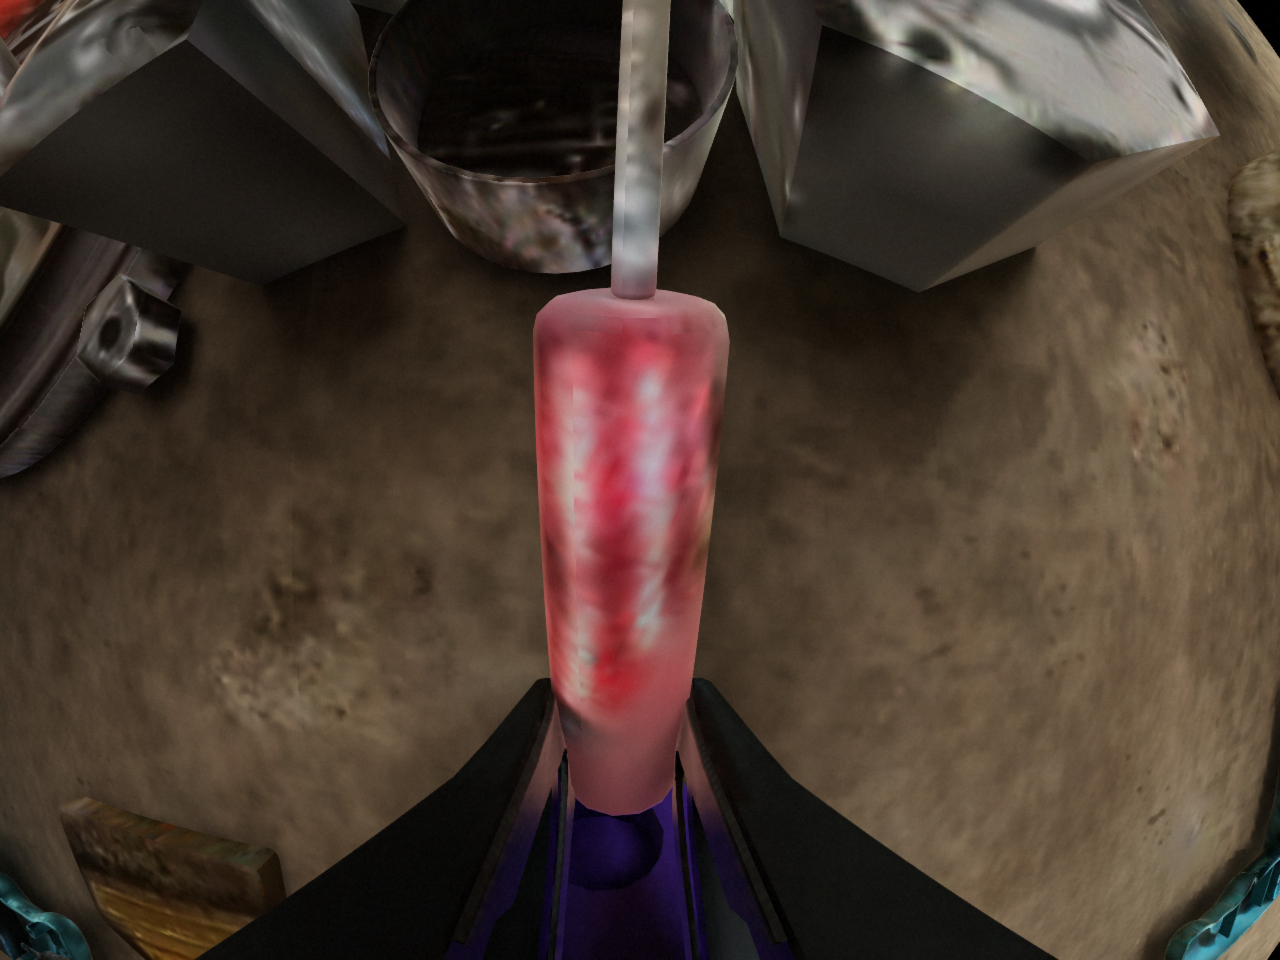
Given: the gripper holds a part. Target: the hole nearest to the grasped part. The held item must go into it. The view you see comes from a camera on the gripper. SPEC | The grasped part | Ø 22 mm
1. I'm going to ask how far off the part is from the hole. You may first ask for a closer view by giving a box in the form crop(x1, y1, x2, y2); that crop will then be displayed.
crop(360, 310, 1010, 960)
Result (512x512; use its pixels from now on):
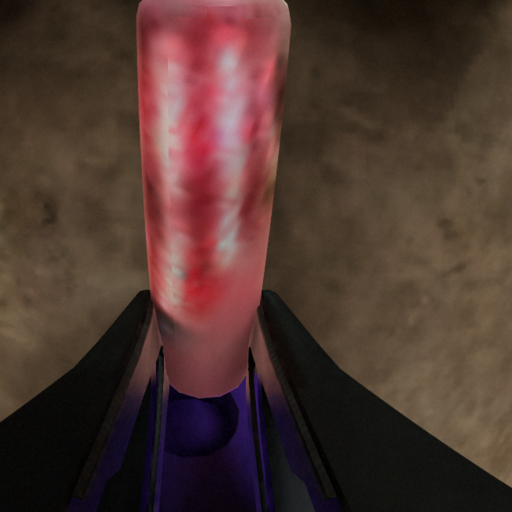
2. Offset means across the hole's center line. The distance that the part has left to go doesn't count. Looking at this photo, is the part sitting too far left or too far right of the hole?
It's sitting too far right.
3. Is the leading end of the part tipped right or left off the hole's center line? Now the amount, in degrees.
1° right
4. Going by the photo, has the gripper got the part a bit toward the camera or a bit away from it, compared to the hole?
A bit away from the camera, 2.4 mm.
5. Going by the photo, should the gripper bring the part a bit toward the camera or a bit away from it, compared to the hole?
A bit toward the camera, 2.4 mm.
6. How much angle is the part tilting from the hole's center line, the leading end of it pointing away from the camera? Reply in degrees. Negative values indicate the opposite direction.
1
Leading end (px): (204, 365)
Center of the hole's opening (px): (189, 414)
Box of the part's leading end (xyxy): [160, 333, 246, 400]
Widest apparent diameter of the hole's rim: 100 px
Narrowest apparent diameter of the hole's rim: 80 px
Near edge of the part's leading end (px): (203, 401)
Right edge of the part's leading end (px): (247, 366)
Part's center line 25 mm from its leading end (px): (205, 295)
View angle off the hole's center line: 29°
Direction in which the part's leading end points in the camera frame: [-0.04, 0.89, 0.46]
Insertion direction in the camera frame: [-0.06, 0.89, 0.44]
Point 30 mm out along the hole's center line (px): (190, 349)
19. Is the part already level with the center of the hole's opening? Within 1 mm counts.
No
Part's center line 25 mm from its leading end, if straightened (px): (208, 294)
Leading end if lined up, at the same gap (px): (190, 372)
